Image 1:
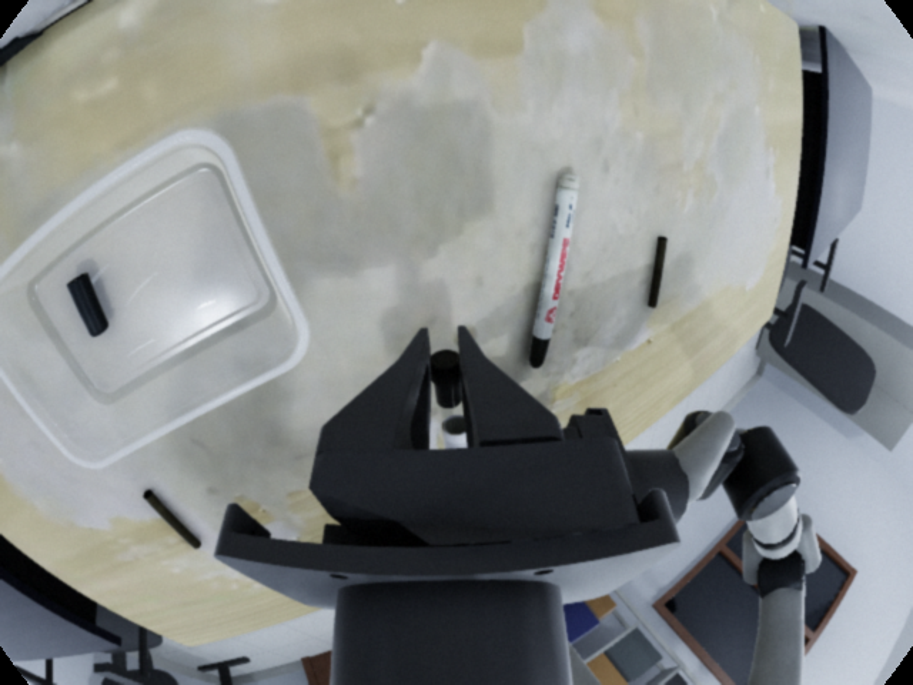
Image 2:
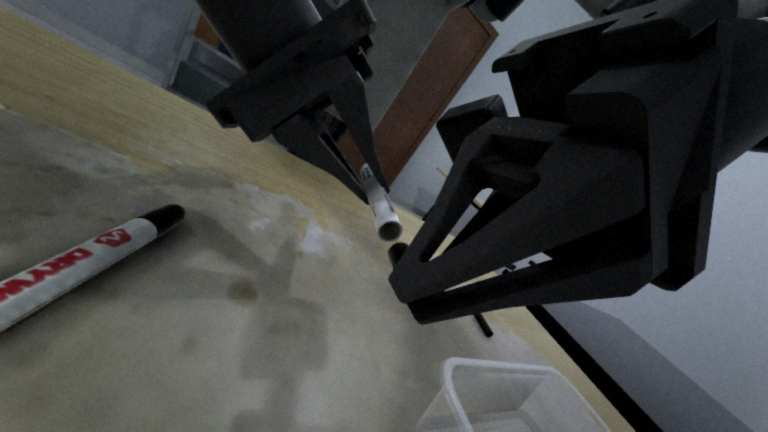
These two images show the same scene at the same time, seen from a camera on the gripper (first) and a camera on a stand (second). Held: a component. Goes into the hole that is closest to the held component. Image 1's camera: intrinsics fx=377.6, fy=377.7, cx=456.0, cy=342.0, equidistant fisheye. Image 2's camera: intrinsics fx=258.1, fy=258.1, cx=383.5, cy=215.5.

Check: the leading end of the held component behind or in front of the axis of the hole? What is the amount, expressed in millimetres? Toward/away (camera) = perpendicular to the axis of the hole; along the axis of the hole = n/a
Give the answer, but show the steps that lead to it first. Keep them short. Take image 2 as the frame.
Image 2: leading end at (398, 251), hole at (390, 231)
Image 1: leading end at (449, 399), hole at (456, 424)
Let g be the gap along the axis, d the offset away from image 2's camera, and s the offset to the right in image 2
s ≈ 0.7 mm
In image 2 it looks 10.8 mm out along the axis: 0.56 g + 0.83 d = 10.8
In image 1 it looks -2.1 mm across the axis (right is positive): -0.96 d - 0.27 s = -2.1
Solving: g = 16.3 mm, d = 2.0 mm
Answer: 2.0 mm behind
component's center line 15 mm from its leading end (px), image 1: (446, 374)
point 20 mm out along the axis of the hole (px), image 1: (453, 393)
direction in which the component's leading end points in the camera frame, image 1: [0.06, 0.80, 0.59]
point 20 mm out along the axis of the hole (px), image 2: (398, 253)
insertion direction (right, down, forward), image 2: [-0.17, -0.47, 0.86]
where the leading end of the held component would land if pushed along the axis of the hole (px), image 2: (392, 234)
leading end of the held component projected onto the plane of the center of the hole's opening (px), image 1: (452, 425)
